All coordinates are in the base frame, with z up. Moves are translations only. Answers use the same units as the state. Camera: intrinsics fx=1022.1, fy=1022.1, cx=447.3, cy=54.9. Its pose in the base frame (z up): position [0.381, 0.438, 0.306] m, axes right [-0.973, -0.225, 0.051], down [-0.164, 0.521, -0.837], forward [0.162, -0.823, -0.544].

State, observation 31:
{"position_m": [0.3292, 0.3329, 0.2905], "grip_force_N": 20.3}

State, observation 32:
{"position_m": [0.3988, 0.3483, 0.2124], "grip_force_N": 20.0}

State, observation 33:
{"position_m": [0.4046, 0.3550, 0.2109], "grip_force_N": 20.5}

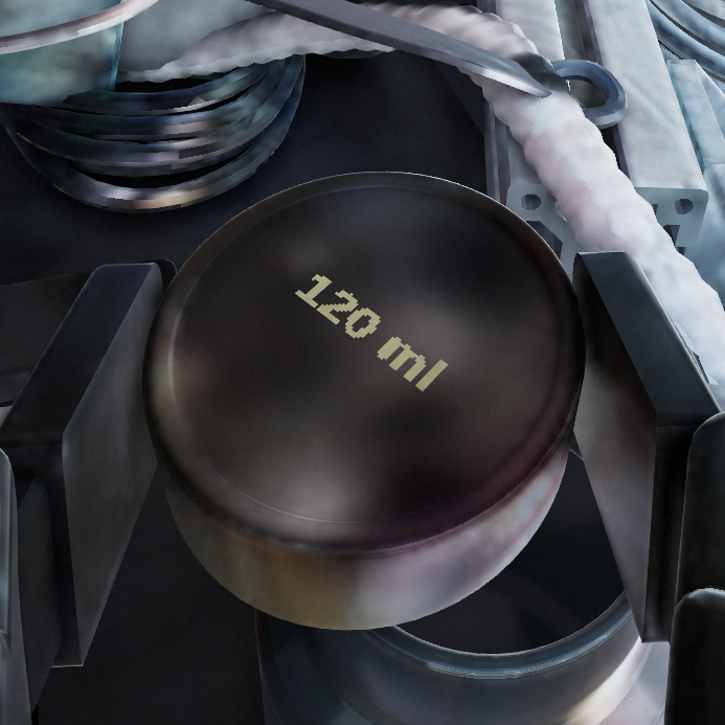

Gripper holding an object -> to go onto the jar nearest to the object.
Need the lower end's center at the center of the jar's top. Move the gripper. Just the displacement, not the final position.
[-0.0148, -0.0018, -0.0091]

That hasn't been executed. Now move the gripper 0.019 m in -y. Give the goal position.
[0.4046, 0.3360, 0.2109]
